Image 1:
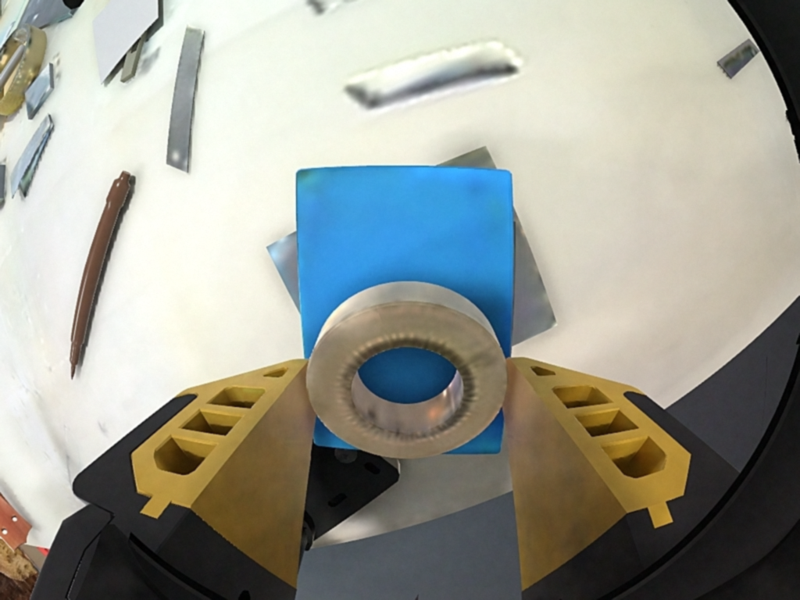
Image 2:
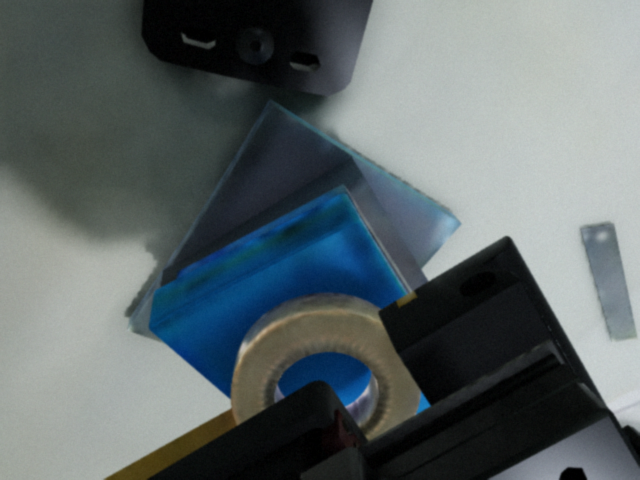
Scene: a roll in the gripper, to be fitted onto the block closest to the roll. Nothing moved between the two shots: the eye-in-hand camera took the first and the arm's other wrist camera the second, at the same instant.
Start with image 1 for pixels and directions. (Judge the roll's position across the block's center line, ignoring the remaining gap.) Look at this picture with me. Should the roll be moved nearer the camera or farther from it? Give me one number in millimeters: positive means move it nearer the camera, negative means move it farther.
+9.1 mm
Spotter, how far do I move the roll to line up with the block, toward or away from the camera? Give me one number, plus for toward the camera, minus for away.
+9.1 mm
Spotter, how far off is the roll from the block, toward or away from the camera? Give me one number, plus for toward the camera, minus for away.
-9.1 mm
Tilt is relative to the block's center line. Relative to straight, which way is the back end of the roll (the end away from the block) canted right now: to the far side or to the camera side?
Far side
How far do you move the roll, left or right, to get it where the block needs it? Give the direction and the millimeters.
1.2 mm right
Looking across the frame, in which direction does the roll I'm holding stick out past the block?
To the left.
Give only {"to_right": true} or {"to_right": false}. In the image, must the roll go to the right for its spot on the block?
{"to_right": true}
